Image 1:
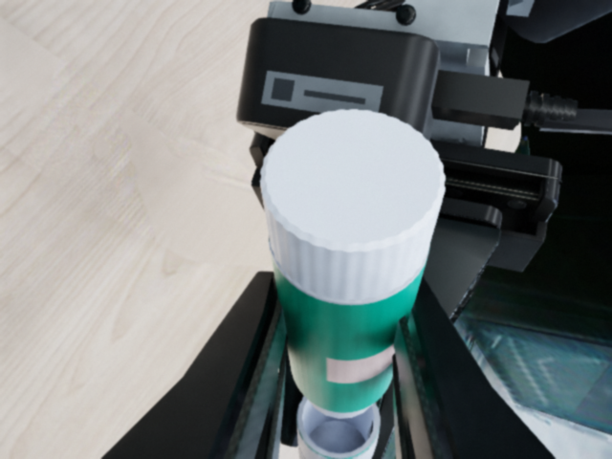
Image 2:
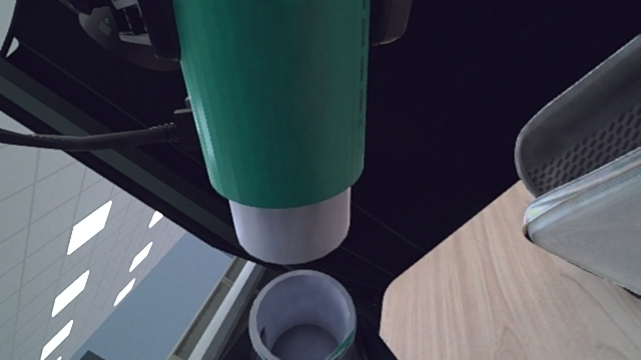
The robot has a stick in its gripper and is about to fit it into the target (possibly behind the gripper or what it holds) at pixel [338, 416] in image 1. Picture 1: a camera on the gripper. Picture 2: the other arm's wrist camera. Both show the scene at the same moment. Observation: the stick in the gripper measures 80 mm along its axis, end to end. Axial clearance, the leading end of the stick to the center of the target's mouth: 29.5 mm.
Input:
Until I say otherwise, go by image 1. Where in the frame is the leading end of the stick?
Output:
(341, 377)

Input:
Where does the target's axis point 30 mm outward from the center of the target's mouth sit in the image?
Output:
(341, 366)

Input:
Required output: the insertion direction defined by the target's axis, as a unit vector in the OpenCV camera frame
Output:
[0.02, 0.68, 0.73]

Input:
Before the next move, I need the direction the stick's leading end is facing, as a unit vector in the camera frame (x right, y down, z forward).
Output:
[0.04, 0.56, 0.83]

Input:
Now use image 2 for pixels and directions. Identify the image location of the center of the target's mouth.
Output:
(302, 314)

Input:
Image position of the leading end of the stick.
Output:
(293, 222)

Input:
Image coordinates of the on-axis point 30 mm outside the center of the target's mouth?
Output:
(297, 232)

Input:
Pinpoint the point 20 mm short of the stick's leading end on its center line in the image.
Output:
(282, 117)

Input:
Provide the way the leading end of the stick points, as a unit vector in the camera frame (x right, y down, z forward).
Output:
[0.03, 0.83, 0.55]

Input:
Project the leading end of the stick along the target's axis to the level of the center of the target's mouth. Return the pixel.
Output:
(299, 303)

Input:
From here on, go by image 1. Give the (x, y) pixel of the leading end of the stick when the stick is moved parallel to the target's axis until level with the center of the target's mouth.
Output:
(338, 426)

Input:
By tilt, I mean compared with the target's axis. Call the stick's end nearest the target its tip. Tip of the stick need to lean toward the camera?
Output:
Yes

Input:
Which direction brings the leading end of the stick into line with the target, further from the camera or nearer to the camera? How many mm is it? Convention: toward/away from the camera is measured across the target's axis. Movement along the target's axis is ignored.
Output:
2.8 mm further

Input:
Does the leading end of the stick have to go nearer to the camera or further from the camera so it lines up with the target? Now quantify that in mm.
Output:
2.8 mm further

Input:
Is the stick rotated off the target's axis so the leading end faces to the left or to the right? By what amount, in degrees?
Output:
0°
